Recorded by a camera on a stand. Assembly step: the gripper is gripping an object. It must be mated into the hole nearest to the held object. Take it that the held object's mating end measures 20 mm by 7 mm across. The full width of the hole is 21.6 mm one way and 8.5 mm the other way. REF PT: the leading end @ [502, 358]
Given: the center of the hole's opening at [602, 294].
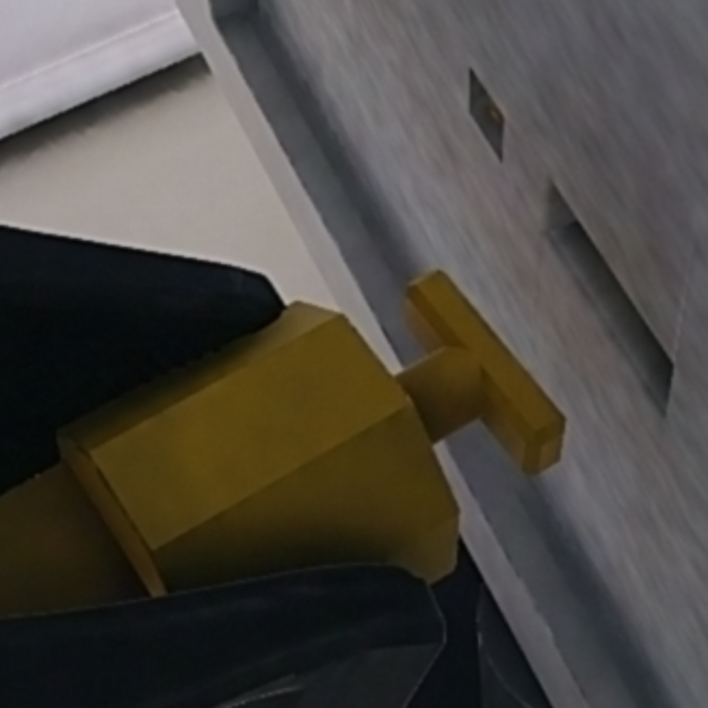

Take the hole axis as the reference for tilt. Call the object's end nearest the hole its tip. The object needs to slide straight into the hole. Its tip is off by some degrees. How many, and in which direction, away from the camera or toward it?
6 degrees, away from the camera.
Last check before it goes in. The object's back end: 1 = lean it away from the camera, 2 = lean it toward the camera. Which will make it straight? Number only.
1
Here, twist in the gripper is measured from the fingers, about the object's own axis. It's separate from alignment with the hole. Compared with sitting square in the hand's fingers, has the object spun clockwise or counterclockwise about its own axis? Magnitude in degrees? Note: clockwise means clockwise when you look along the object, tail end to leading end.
clockwise, 1 degree
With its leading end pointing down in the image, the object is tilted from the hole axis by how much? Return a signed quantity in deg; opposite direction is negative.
-7
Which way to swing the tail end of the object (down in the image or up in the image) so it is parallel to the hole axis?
up
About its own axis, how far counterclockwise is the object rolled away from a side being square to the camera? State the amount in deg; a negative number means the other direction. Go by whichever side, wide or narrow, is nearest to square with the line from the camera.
25
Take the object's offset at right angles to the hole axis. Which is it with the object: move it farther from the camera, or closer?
Move it closer to the camera, 3.3 mm.
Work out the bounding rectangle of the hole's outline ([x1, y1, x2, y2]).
[543, 178, 668, 415]
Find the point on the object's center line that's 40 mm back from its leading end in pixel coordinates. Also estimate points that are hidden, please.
[116, 581]
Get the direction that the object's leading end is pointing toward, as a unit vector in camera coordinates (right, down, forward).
[0.86, -0.43, 0.30]
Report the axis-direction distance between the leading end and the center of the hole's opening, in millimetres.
9.9 mm
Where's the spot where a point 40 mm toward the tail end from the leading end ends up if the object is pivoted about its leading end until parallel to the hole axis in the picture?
[87, 526]
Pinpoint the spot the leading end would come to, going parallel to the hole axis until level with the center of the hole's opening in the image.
[600, 319]
